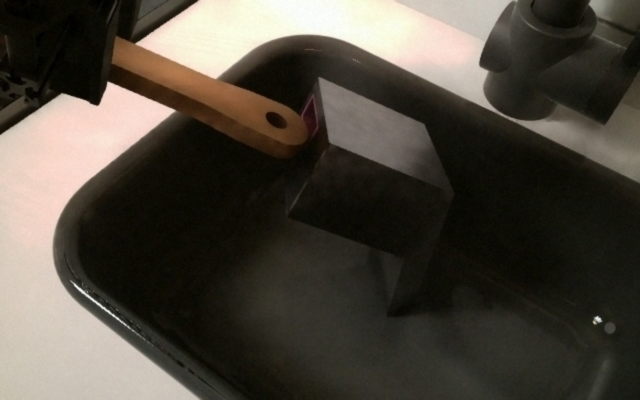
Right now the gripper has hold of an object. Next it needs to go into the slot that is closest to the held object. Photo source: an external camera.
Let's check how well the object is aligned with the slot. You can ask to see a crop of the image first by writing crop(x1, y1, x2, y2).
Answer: crop(100, 0, 390, 290)
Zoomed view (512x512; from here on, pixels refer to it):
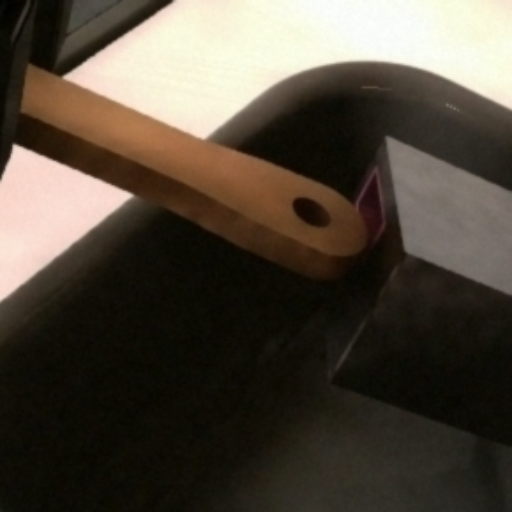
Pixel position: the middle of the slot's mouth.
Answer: [369, 213]
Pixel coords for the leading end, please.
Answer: [360, 249]
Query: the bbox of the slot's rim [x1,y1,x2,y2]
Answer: [357, 171, 383, 257]
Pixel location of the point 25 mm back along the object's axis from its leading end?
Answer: [254, 203]
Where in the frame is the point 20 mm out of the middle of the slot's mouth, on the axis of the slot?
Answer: [287, 178]
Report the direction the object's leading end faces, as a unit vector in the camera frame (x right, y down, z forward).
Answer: [0.88, 0.34, 0.34]
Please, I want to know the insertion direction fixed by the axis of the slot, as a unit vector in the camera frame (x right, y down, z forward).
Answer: [0.89, 0.33, 0.33]
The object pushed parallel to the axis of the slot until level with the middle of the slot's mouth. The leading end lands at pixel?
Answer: [365, 251]
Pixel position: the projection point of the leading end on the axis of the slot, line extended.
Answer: [364, 211]
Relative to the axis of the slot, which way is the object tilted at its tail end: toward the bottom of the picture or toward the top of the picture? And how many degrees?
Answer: 1.0° up
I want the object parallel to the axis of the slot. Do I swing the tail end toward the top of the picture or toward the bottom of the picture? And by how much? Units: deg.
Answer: 1.0° down
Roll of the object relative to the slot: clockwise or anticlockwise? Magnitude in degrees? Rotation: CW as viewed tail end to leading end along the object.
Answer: 9.9° clockwise
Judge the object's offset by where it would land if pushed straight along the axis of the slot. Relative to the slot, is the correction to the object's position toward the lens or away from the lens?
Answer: Away from the lens
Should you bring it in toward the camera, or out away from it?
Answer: Out away from it
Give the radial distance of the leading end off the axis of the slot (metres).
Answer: 0.0115
